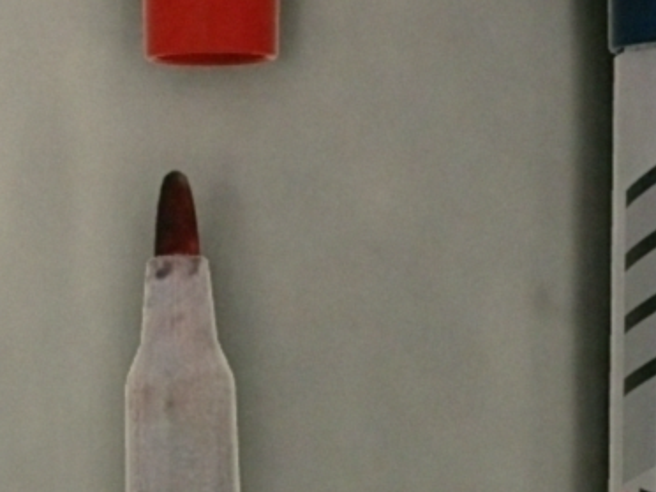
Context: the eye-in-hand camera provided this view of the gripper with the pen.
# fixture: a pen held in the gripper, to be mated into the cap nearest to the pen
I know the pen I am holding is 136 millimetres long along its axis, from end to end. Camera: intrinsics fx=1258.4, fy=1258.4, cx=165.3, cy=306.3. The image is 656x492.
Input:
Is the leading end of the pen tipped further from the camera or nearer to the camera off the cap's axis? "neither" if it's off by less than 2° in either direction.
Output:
further

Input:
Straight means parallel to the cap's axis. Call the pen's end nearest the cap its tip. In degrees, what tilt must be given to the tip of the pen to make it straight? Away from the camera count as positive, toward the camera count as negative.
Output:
-12°

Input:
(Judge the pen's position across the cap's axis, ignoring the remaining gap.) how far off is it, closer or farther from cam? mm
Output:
closer, 7.9 mm

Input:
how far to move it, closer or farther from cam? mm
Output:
farther, 7.9 mm

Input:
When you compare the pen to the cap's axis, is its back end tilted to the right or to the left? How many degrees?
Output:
1° right

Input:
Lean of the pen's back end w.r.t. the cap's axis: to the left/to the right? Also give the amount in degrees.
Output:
1° right

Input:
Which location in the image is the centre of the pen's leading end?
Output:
(175, 171)

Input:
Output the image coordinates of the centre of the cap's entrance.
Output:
(211, 59)

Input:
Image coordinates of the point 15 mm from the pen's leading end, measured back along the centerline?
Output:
(179, 367)

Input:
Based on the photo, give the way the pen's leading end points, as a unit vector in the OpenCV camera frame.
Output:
[-0.02, -0.99, 0.13]

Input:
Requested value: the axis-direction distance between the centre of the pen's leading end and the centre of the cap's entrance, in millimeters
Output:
9.3

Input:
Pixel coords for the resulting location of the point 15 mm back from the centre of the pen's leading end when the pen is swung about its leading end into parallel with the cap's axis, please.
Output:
(176, 366)

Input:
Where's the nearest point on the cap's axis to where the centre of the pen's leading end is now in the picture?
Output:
(211, 173)

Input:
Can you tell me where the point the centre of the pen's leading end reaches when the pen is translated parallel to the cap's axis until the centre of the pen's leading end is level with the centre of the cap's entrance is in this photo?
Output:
(174, 48)
